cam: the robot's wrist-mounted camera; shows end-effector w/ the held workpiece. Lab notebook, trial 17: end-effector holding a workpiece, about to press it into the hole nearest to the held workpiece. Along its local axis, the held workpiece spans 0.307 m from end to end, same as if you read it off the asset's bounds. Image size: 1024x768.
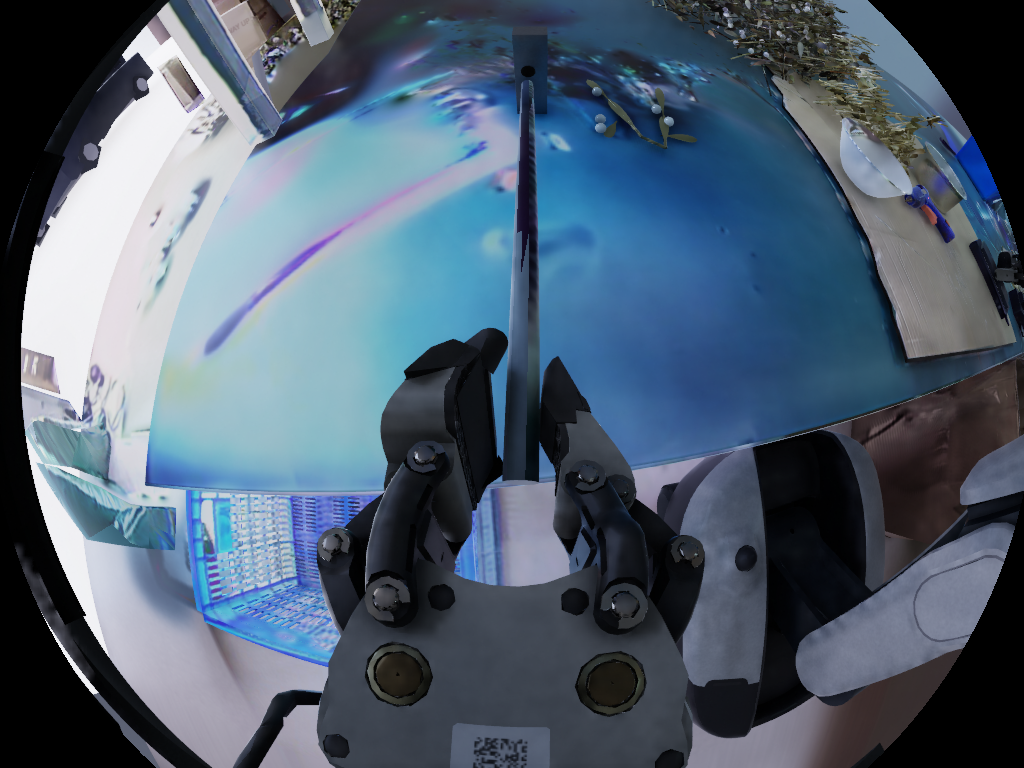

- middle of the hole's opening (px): [528, 71]
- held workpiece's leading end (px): [527, 85]
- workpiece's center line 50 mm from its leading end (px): [527, 105]
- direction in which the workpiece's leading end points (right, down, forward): [0.03, -0.92, 0.40]
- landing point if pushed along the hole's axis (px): [527, 78]
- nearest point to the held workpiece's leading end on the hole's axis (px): [527, 78]
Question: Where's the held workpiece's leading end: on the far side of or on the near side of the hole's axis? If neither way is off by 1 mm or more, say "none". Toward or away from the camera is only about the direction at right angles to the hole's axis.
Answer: far side
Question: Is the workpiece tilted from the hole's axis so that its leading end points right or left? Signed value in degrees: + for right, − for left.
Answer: -1
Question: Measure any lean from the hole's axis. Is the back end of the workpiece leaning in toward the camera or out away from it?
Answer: toward
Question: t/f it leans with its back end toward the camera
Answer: true
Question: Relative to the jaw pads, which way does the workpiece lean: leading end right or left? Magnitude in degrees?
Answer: right, 1 degree
